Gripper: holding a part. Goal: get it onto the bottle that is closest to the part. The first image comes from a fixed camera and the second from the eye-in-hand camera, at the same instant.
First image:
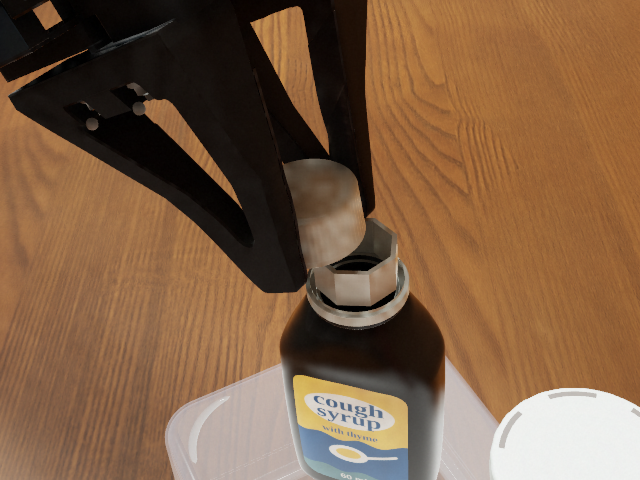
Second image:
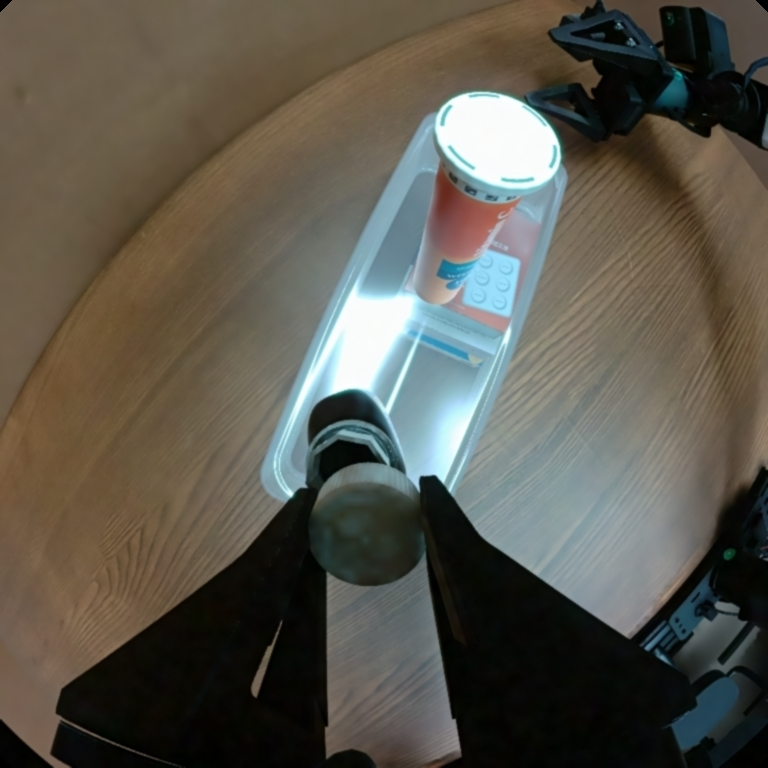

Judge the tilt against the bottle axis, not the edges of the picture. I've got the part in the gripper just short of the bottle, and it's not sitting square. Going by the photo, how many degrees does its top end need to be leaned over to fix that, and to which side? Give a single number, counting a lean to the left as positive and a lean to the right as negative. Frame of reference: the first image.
-4°

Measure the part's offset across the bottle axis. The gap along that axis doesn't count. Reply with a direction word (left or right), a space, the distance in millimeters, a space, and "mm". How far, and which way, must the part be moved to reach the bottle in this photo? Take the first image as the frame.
right 11.5 mm

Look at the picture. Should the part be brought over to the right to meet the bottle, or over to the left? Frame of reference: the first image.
right

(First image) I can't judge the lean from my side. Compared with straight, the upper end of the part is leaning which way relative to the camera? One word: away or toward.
away

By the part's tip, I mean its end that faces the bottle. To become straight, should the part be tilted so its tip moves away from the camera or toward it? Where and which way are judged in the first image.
It should be tilted so its tip moves away from the camera.

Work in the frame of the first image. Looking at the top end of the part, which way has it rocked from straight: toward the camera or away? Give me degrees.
Away from the camera, 4°

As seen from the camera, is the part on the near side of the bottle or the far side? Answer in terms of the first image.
far
